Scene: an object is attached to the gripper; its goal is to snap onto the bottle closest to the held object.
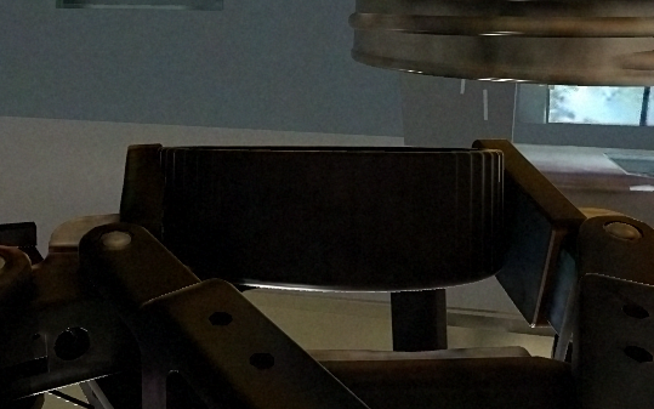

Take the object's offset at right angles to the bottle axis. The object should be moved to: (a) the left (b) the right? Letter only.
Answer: b
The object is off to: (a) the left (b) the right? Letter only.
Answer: a
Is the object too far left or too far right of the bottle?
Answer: left
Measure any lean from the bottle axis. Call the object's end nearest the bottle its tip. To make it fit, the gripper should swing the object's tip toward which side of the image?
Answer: Right
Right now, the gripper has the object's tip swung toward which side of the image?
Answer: Left
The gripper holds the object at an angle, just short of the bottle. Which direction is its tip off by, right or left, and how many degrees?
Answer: Left, 4 degrees
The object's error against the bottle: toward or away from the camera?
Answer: Away
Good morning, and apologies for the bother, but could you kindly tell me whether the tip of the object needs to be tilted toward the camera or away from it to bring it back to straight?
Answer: Toward
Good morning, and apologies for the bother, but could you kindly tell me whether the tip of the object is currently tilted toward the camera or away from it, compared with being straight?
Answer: Away
